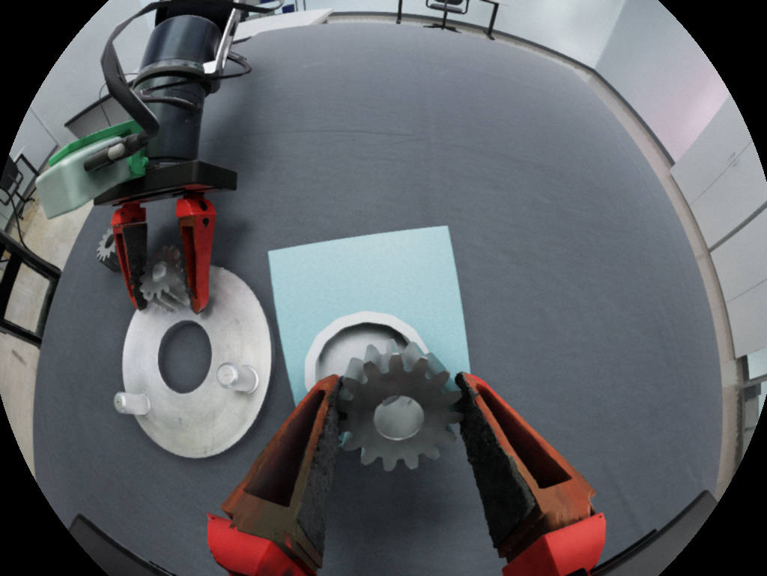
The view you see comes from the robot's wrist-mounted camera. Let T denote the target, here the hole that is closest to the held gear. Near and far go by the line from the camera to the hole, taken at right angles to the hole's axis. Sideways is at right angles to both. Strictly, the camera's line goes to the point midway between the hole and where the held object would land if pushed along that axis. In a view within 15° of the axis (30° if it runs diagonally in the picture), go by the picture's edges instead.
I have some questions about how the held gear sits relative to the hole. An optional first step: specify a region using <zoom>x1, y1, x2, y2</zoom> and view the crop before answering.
<zoom>210, 250, 490, 530</zoom>
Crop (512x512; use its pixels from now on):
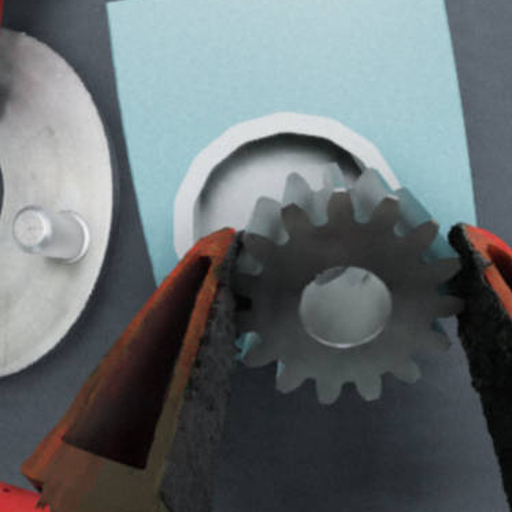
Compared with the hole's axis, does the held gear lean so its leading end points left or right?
right
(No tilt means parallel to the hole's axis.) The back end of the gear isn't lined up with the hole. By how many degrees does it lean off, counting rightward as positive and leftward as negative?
-6°
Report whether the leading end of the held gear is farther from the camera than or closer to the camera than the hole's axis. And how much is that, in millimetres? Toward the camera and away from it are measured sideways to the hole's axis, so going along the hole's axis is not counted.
7.2 mm farther
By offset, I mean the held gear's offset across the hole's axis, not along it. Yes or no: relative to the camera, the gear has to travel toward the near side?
Yes
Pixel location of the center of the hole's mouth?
(291, 230)
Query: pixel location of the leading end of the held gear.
(336, 257)
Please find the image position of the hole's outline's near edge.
(255, 138)
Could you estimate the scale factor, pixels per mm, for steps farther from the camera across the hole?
4.2
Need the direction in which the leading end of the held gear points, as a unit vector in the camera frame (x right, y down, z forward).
[-0.02, 0.01, 1.00]
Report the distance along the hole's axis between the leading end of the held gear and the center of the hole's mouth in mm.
8.3 mm
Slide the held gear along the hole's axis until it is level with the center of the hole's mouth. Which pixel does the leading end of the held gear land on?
(331, 246)
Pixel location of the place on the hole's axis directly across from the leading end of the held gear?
(293, 240)
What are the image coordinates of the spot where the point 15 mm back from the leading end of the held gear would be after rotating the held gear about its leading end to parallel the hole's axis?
(349, 282)
